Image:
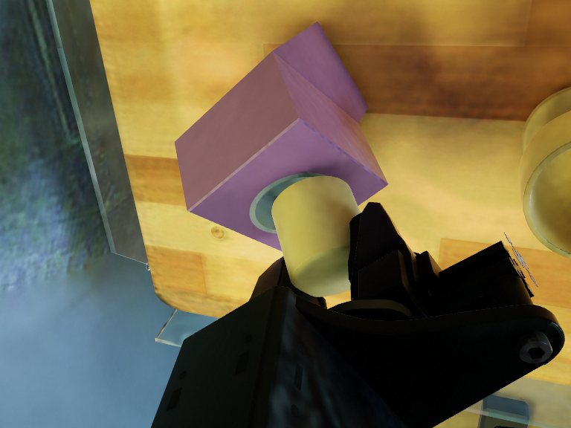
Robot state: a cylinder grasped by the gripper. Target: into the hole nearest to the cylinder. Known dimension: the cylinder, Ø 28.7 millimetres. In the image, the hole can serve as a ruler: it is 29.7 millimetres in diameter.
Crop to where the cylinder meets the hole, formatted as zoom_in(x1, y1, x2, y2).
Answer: zoom_in(230, 110, 410, 290)
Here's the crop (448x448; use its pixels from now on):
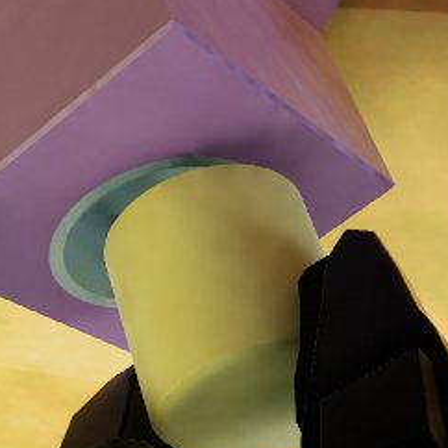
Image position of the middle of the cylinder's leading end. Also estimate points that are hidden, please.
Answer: [204, 235]
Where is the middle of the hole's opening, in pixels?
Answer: [163, 237]
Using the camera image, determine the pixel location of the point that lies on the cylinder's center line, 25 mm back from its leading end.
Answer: [255, 383]
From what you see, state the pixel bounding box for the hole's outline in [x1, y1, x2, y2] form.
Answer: [63, 166, 261, 299]
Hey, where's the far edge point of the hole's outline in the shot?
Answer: [184, 290]
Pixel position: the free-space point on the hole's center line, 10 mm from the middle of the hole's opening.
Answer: [182, 291]
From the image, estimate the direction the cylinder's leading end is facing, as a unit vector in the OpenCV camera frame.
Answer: [-0.23, -0.77, 0.60]
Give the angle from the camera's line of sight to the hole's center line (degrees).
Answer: 54°
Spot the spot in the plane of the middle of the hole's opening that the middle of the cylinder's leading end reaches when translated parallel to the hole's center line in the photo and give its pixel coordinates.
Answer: [194, 208]
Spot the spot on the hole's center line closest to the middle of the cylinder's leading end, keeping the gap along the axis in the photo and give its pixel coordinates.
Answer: [173, 264]
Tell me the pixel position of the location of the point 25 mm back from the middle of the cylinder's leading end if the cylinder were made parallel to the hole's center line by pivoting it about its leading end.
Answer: [259, 384]
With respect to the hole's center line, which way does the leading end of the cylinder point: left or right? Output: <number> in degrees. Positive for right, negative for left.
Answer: 1
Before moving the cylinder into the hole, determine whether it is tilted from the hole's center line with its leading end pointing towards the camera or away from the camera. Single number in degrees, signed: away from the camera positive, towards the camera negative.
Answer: 1
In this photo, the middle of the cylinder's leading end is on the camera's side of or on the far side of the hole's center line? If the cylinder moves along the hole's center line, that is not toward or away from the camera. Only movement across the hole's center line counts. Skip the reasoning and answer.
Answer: camera's side
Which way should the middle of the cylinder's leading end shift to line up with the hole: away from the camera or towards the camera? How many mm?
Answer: away, 4.1 mm
